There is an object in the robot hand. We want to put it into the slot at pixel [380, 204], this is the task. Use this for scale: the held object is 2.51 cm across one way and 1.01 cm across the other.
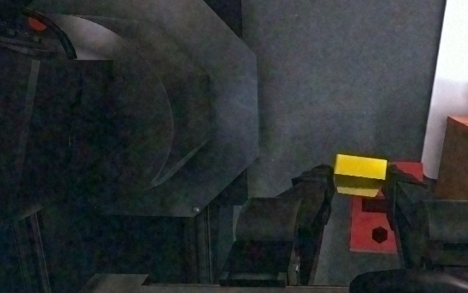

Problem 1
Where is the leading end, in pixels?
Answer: [357, 187]
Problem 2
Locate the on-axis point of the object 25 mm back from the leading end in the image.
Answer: [357, 182]
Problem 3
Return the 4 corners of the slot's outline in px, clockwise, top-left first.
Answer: [362, 194], [399, 196], [399, 213], [361, 211]
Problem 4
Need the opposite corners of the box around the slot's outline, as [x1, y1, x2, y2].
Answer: [361, 194, 399, 213]
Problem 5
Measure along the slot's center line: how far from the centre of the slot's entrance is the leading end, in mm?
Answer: Unclear from nearly end-on: roughly 3 to 30 mm. A look from the side would settle it.
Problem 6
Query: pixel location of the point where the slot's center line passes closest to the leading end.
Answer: [383, 198]
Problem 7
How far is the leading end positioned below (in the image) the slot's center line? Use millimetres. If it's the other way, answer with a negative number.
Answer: -7.3
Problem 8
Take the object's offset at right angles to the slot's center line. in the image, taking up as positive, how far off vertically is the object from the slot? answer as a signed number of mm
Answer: +7.3 mm
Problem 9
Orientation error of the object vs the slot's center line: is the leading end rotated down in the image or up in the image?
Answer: Up
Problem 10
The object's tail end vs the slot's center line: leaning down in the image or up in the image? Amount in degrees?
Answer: 4° down
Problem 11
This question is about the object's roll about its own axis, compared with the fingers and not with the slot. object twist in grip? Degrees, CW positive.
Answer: +5°
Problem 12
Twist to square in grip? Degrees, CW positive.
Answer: -5°
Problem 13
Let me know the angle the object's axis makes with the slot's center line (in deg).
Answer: 4
